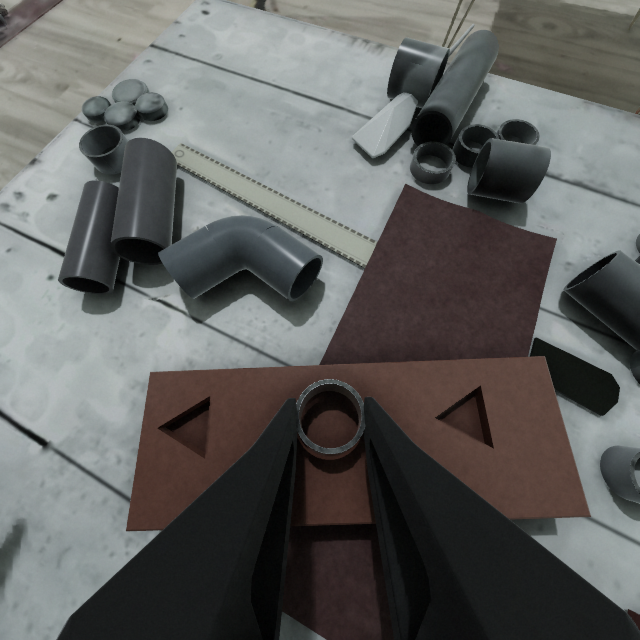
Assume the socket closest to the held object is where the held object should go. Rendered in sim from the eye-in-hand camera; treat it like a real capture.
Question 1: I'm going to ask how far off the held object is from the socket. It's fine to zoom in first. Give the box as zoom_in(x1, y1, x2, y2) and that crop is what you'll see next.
zoom_in(250, 330, 410, 490)
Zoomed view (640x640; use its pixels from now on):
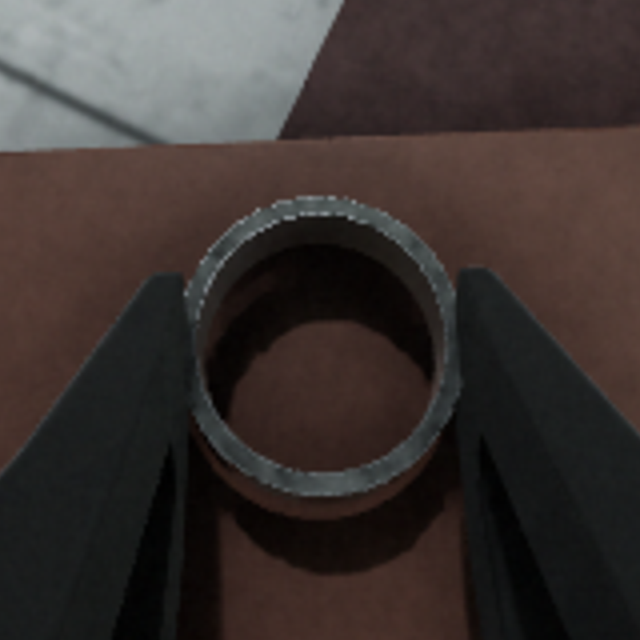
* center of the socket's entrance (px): [316, 367]
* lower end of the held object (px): [319, 357]
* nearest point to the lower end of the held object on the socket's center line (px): [316, 368]
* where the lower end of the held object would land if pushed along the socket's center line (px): [319, 357]
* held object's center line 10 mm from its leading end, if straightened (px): [320, 360]
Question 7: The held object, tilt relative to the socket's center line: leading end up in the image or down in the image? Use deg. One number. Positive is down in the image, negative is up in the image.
11
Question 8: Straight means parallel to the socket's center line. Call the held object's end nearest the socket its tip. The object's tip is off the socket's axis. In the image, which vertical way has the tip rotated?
Down
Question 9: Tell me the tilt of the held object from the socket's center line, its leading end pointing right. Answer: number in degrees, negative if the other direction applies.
0
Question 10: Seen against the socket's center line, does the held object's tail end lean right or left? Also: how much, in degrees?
0°
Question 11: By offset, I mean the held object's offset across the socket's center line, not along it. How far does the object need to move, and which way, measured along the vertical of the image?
1 mm toward the bottom
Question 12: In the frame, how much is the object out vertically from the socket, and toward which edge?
1 mm, toward the top edge
